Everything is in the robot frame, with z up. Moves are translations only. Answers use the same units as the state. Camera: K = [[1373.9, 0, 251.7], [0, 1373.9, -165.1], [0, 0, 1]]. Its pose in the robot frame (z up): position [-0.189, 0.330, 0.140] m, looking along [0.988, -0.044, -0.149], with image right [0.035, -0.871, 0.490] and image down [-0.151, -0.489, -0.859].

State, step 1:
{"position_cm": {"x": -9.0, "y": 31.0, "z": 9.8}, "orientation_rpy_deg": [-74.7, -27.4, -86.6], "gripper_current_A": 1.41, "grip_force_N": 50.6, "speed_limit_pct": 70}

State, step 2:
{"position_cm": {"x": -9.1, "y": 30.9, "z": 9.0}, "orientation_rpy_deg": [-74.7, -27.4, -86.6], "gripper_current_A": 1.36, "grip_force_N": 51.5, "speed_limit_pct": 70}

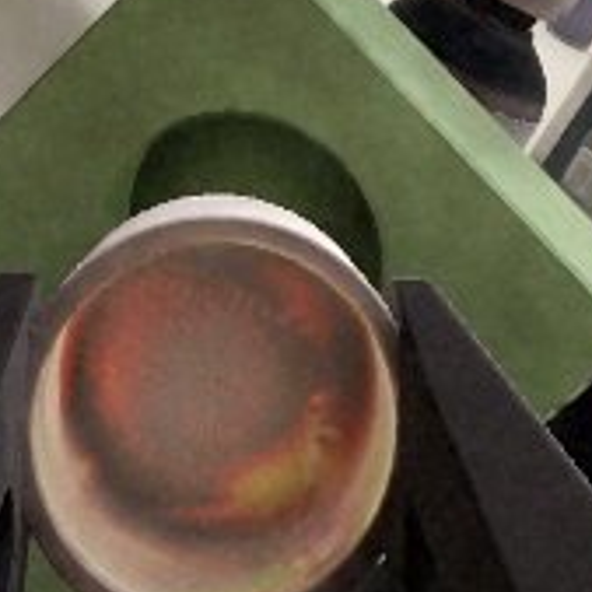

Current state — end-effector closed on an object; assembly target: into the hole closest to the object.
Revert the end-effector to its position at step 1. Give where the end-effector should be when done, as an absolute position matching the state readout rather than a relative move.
{"x": -9.0, "y": 31.0, "z": 9.8}

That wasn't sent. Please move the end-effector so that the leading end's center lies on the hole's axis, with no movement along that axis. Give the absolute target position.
{"x": -9.0, "y": 31.4, "z": 8.5}
